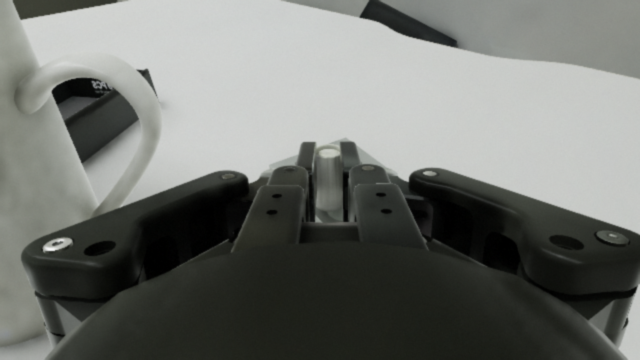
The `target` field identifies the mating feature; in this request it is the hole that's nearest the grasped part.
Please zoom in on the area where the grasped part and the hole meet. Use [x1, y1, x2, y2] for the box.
[270, 130, 400, 260]
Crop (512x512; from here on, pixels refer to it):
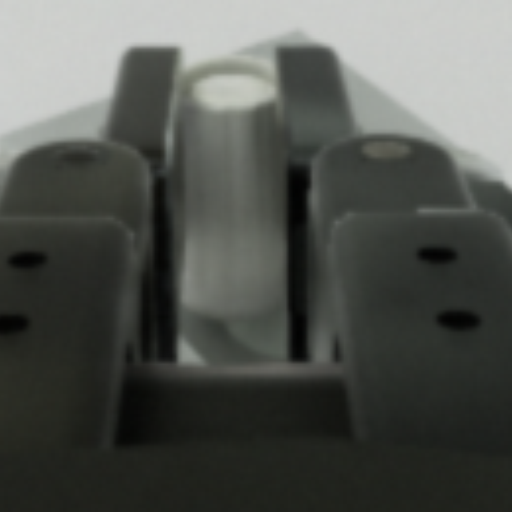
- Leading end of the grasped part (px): [237, 288]
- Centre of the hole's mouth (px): [297, 305]
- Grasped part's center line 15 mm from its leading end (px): [233, 180]
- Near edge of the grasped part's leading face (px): [236, 323]
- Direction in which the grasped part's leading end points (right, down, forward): [0.04, 0.85, 0.52]
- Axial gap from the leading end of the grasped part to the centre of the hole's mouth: 0.7 mm
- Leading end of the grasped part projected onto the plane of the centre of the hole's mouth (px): [237, 293]

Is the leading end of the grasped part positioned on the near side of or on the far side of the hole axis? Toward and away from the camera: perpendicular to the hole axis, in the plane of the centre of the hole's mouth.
Far side

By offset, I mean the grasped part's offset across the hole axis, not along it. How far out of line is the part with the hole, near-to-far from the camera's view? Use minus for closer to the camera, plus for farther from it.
+2.5 mm

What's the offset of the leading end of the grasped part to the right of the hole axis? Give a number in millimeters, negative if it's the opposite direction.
-7.2

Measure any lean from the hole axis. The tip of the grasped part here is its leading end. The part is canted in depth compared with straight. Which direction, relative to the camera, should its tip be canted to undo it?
Away from the camera

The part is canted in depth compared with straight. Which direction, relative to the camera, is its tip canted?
Toward the camera
